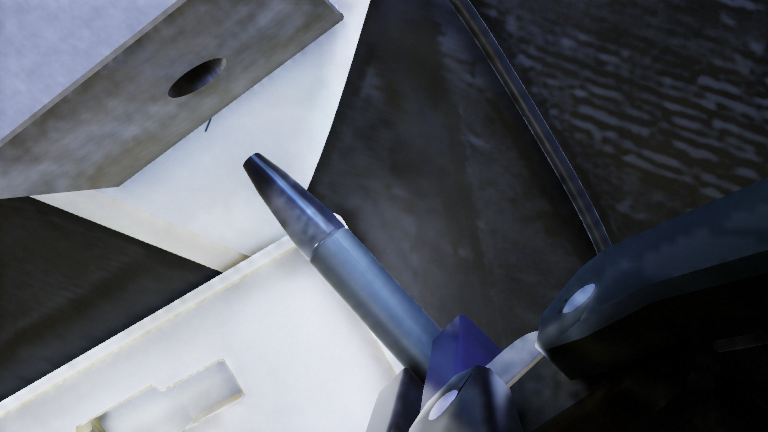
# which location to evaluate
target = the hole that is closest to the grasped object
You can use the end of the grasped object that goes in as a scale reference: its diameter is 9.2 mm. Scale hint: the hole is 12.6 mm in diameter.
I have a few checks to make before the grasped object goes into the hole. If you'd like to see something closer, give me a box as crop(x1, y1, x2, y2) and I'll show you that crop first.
crop(40, 0, 400, 360)
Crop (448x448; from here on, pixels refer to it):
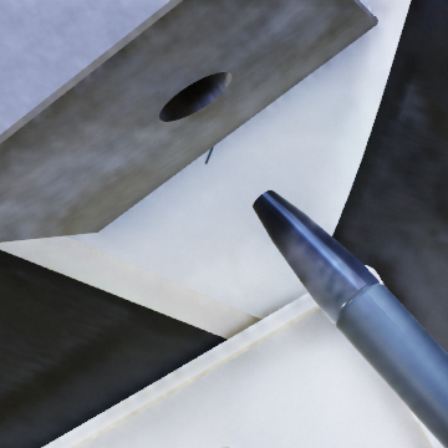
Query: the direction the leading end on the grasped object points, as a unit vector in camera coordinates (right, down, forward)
[-0.67, -0.71, 0.19]
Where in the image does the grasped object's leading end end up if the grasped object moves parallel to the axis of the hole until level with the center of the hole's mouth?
(191, 93)
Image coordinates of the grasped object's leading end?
(263, 199)
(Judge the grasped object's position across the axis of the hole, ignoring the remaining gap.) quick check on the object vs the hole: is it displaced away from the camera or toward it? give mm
toward the camera, 2.6 mm
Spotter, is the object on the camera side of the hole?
Yes
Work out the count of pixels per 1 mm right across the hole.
6.6
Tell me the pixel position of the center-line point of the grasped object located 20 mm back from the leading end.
(351, 296)
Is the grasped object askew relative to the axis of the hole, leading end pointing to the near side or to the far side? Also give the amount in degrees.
12° to the far side
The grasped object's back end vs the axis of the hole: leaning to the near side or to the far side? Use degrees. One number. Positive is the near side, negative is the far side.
12
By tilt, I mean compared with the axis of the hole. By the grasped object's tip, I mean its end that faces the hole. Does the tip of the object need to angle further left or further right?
Further right
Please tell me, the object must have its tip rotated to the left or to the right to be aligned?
To the right.
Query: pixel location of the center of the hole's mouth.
(196, 97)
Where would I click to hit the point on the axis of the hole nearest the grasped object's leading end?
(266, 200)
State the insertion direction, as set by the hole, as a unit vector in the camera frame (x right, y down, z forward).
[-0.56, -0.83, 0.00]
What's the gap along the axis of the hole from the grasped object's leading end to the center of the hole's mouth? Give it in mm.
19.0 mm
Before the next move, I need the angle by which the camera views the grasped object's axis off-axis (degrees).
68
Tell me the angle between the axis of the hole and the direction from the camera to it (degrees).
73
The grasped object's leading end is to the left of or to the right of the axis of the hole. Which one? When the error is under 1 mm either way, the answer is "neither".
neither
